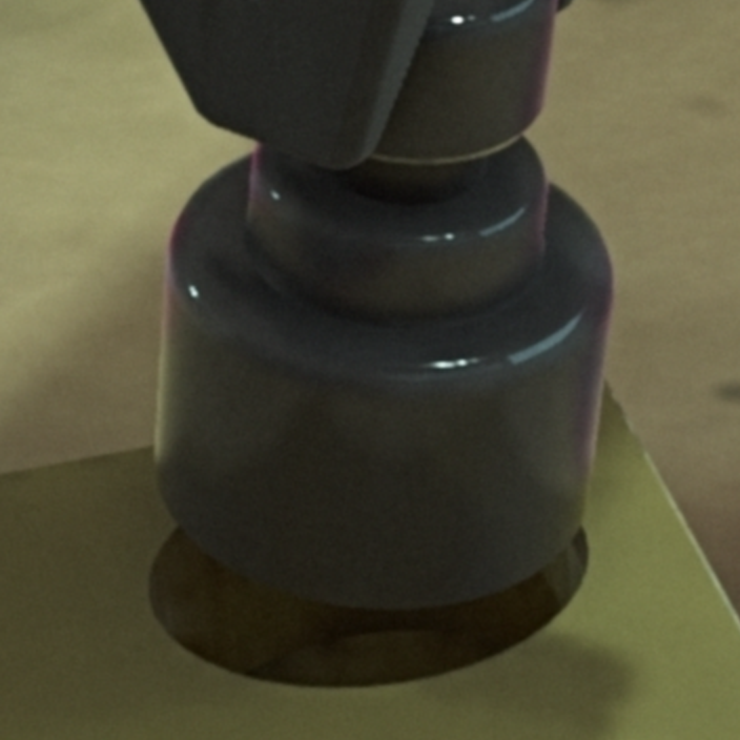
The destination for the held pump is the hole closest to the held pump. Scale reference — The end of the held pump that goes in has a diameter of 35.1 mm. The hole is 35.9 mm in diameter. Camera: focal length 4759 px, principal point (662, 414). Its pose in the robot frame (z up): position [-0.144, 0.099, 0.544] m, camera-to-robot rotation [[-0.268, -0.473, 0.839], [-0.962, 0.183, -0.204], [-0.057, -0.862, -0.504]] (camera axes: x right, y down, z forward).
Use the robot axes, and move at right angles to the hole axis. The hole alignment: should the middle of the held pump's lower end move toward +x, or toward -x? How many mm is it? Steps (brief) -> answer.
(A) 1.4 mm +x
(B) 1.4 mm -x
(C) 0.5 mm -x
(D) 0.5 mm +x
Move to the right ≈ -1.1 mm, along [-0.16, -0.99, 0.00]
Move away from the viewer ≈ -1.6 mm, along [0.99, -0.16, 0.00]
x: -1.1 × -0.16 + -1.6 × 0.99 = -1.4 mm
=> B

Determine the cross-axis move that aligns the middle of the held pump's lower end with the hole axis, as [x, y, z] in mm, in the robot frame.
[-1.4, 1.4, 0.0]

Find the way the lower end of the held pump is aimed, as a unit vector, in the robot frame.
[0.15, 0.13, -0.98]

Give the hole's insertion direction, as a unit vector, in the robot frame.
[0.00, 0.00, -1.00]

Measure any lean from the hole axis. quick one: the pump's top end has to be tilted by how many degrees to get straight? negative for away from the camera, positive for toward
-7°

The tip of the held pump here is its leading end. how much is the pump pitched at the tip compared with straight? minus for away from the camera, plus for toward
-7°

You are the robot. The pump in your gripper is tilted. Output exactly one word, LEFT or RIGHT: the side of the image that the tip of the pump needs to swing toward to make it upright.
RIGHT

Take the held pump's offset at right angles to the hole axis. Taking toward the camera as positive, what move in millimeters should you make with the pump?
1.6 mm

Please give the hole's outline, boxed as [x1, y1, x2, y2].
[148, 452, 587, 688]

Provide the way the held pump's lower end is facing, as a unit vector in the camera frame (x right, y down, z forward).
[-0.11, 0.80, 0.59]

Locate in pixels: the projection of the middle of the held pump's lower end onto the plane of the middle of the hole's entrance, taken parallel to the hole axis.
(381, 553)

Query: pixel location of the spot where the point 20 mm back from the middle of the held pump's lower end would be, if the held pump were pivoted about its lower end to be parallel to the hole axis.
(350, 254)
